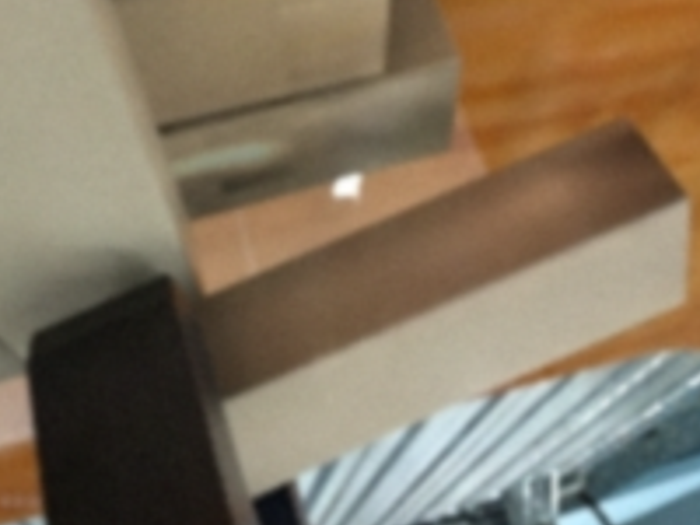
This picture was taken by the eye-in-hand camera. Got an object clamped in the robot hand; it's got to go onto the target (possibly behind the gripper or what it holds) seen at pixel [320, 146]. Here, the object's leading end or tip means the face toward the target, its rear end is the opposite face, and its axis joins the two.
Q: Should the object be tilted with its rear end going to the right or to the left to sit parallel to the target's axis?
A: Left

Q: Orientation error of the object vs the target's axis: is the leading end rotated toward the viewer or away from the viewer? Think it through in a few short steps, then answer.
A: If it were straight, the object would be seen about 70° from end-on
It's seen about 56° from end-on
Its rear end leans 70 - 56 = 14° toward the viewer, so its leading end points away from the viewer
Final answer: Away

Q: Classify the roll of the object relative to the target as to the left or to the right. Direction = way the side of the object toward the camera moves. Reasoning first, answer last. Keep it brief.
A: Across its leading end, its midline runs from x=95, y=403 to x=629, y=170
Matched to the target, that would run from x=76, y=382 to x=627, y=197
So it's rolled about 9° to the left
Final answer: Left

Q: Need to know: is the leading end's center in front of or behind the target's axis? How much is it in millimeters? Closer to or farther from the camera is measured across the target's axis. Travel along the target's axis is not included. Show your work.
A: Leading end at x=368, y=284, target at x=320, y=146
Gap along the axis ≈ 19.3 mm
Pushed straight on, it lands at x=328, y=158
Its miss has a component of 14.3 px away from the viewer
Scale that way ≈ 3.51 px/mm
Offset = 14.3 / 3.51 = 4.1 mm
Final answer: 4.1 mm behind

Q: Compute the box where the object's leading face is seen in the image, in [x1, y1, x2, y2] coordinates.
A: [47, 111, 630, 440]

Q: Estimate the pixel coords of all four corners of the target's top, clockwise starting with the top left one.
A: x=153, y=138, x=466, y=58, x=454, y=152, x=191, y=224

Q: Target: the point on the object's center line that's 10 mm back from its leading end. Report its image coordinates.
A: x=393, y=348

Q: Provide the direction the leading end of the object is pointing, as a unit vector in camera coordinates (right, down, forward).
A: [-0.34, -0.67, 0.66]
